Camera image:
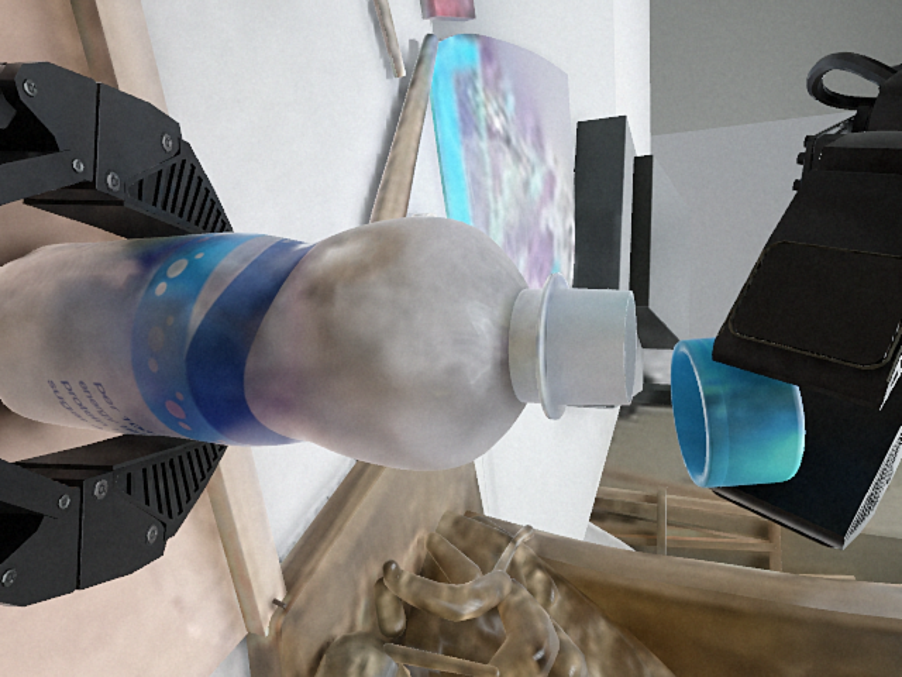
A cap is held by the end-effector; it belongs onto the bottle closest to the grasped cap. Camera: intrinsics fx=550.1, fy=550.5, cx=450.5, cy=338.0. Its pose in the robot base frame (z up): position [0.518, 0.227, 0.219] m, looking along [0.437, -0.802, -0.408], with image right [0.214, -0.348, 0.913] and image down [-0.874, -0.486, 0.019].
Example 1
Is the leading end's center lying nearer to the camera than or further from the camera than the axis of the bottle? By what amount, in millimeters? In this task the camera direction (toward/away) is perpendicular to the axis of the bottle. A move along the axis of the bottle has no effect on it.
Can't tell exactly from this view: somewhere between 5.0 mm nearer and 6.0 mm further. I'd look again from closer, or from another side.
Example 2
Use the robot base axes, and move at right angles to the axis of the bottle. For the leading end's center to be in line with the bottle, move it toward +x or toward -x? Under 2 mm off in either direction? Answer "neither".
+x
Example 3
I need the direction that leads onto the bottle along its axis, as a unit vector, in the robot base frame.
[0.00, 0.00, -1.00]
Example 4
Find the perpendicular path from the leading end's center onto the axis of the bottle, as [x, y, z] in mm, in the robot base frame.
[10.6, 8.7, 0.0]
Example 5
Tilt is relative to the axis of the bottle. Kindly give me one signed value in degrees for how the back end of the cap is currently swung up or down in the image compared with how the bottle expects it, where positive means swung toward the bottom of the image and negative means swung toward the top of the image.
-7.8°
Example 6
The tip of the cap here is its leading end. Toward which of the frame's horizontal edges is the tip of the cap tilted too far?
Toward the bottom edge
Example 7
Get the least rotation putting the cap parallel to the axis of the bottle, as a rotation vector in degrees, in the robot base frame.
[-9, -13, 0]
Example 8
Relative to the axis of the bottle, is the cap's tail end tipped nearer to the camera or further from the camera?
further
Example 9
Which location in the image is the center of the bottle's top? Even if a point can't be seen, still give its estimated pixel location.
(630, 347)
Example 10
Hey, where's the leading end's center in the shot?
(687, 412)
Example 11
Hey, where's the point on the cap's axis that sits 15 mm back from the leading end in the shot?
(763, 407)
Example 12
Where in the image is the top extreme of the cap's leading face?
(678, 340)
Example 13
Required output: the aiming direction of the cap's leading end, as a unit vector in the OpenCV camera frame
[-0.98, 0.10, 0.17]
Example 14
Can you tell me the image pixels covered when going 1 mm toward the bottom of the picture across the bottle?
4.6
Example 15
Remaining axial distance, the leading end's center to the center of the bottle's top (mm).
11.6 mm
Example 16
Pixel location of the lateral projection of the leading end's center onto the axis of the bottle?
(688, 349)
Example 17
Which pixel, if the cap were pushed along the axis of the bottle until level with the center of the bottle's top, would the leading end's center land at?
(630, 408)
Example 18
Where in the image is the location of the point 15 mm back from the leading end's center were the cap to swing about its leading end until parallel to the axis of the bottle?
(768, 418)
